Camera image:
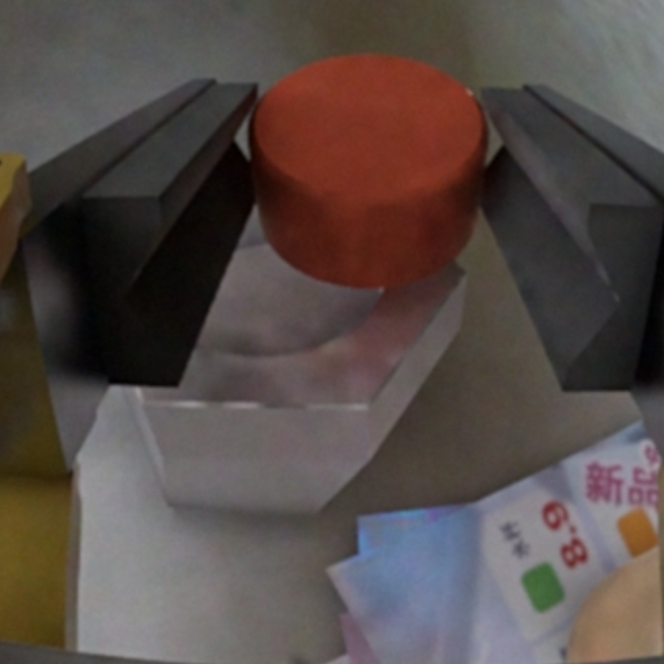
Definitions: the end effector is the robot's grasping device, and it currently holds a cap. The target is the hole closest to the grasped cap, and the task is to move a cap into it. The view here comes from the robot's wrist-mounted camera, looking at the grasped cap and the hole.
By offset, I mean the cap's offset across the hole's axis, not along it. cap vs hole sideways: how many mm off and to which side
18.7 mm, right

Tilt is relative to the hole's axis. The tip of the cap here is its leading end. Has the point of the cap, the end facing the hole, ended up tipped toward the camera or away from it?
Away from it

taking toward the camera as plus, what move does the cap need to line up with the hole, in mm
+3.1 mm
